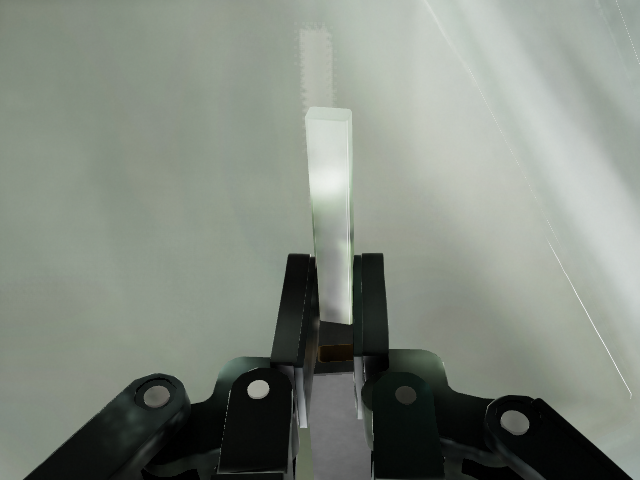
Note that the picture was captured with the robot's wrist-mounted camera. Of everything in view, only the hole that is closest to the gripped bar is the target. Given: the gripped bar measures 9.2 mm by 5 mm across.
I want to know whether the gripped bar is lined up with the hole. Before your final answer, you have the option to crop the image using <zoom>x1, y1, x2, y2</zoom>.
<zoom>200, 170, 430, 400</zoom>
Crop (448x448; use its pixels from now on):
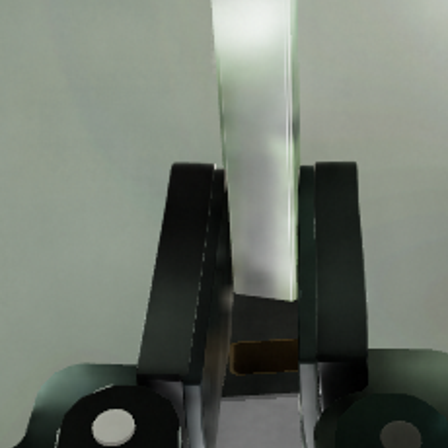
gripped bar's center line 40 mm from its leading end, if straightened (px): (254, 15)

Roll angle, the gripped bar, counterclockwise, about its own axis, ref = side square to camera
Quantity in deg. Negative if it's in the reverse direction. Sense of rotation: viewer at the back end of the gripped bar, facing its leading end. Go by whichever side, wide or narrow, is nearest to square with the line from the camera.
-13
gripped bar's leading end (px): (267, 286)

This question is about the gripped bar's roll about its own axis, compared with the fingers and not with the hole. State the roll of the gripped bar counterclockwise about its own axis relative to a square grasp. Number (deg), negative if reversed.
-11

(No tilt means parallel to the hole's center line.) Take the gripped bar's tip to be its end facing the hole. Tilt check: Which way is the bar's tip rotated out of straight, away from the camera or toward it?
The tip is rotated 10° away from the camera.

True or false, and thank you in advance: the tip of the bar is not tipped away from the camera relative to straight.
False
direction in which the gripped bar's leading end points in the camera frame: [0.05, 0.77, 0.63]
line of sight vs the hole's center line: 51°
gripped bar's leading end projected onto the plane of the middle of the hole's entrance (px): (270, 345)
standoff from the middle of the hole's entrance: 10.3 mm
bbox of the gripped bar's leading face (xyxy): [230, 268, 304, 303]
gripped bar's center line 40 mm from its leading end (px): (256, 45)
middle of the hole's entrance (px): (271, 356)

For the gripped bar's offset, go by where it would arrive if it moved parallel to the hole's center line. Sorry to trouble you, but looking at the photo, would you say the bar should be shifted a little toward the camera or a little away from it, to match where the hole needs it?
toward

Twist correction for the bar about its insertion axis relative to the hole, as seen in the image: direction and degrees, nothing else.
counterclockwise 15°

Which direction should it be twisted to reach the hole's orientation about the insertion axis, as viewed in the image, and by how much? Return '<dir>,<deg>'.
counterclockwise,15
